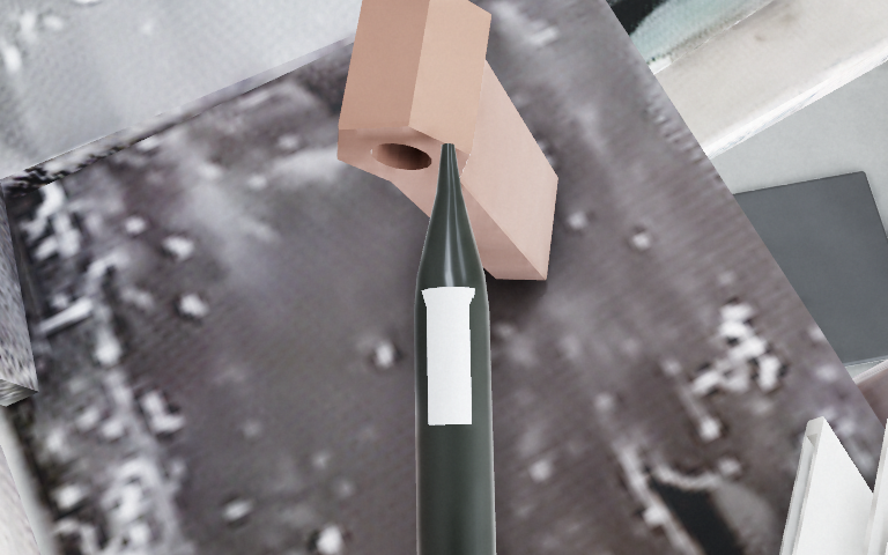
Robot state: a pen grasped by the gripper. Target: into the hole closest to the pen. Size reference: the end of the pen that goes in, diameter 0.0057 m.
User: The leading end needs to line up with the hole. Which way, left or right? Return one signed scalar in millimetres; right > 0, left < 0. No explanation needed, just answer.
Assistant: -6
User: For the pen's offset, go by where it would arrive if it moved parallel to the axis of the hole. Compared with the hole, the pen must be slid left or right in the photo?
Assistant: Left
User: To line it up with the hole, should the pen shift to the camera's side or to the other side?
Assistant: the other side
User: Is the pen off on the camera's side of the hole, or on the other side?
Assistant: the camera's side
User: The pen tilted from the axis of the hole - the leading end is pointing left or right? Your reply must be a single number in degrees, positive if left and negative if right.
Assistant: 10
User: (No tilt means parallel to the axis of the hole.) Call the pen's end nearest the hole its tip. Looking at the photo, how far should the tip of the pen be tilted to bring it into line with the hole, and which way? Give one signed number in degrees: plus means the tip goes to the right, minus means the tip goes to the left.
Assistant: 10°
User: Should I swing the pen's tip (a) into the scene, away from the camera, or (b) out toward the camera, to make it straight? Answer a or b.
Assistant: a
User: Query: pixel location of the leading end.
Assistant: (448, 145)
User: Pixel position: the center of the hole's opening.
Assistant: (401, 157)
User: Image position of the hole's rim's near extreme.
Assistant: (402, 144)
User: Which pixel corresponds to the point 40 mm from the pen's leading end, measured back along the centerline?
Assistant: (455, 488)
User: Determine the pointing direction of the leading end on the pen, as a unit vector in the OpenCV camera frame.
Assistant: [-0.02, -0.98, 0.18]
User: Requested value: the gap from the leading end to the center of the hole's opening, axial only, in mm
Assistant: 1 mm
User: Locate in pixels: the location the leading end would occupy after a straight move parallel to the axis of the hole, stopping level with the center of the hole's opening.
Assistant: (449, 134)
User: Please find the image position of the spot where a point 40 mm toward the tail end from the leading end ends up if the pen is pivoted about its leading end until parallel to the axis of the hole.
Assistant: (395, 485)
